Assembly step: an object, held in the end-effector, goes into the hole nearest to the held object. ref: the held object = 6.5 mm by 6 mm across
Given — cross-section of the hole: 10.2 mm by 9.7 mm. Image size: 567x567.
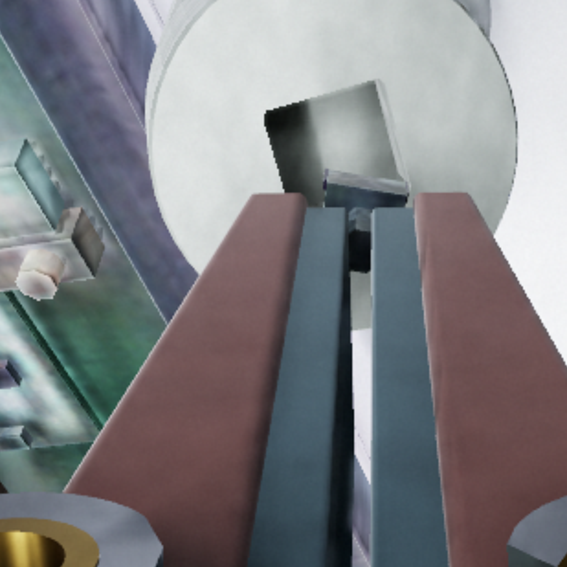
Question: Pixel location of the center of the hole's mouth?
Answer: [338, 154]

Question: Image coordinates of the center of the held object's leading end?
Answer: [361, 208]

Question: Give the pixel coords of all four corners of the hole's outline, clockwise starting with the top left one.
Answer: [261, 112], [383, 76], [412, 194], [295, 229]

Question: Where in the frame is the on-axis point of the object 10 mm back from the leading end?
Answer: [361, 248]

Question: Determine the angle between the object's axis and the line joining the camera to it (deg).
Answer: 17°

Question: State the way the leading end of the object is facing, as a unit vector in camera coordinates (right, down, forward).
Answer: [-0.04, -0.52, 0.85]

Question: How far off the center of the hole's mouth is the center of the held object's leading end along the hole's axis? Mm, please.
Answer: Hard to tell from nearly end-on: about 4 to 17 mm. A look from the side would settle it.

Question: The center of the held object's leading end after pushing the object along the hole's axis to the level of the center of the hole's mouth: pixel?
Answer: [350, 191]

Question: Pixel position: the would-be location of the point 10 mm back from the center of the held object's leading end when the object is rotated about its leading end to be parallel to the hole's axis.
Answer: [382, 239]

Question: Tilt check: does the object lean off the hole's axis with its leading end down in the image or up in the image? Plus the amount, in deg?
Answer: up, 4°

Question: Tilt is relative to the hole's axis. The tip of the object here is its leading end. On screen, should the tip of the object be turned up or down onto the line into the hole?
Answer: down

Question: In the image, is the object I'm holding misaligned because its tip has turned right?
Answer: Yes

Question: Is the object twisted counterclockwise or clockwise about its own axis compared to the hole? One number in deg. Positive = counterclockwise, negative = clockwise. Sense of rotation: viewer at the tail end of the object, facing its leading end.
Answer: -23

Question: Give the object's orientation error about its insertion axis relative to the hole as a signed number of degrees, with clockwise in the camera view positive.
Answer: 23°

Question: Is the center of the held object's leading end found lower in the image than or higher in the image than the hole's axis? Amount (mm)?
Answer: lower, 3.0 mm

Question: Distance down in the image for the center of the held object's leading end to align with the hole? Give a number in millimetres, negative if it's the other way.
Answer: -3.0

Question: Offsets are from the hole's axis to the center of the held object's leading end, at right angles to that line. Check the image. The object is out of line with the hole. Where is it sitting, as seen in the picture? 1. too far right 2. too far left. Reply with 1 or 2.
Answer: 1

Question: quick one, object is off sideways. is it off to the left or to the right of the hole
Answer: to the right

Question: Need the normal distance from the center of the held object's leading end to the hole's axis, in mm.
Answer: 3.1 mm
